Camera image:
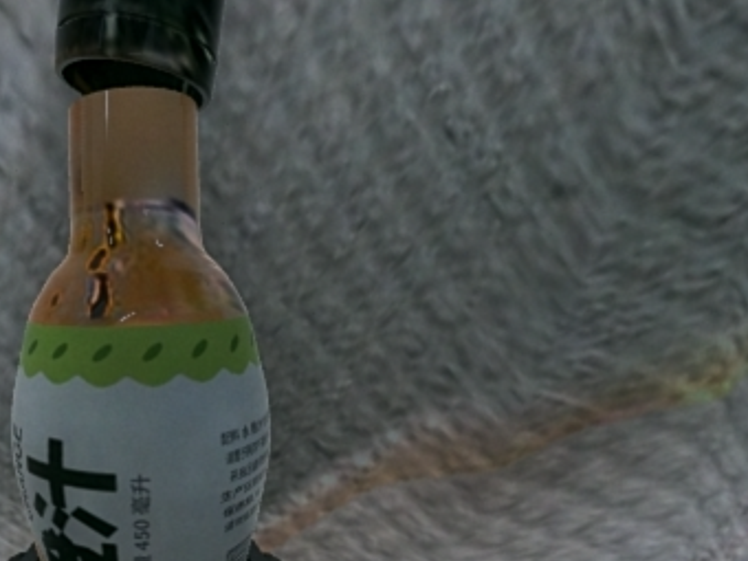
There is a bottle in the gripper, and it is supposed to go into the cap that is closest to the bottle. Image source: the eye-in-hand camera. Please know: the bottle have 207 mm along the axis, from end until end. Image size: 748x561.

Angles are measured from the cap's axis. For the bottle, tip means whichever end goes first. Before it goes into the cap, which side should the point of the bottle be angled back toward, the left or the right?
It should be angled back toward the right.

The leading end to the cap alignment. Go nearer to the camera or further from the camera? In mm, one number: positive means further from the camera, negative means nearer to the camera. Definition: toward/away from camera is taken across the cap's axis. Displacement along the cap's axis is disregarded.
0.3

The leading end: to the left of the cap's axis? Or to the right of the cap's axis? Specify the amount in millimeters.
0.2 mm right

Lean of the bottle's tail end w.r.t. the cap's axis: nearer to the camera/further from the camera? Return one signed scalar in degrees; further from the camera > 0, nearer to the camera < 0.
-2.3

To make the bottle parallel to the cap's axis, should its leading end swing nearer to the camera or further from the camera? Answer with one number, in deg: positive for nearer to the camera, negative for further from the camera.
2.3
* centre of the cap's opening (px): (133, 90)
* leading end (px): (132, 111)
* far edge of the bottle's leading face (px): (130, 131)
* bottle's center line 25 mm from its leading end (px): (135, 253)
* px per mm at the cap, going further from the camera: 1.7
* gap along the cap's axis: 3.3 mm
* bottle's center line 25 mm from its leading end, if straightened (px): (117, 251)
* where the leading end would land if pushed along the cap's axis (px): (134, 90)
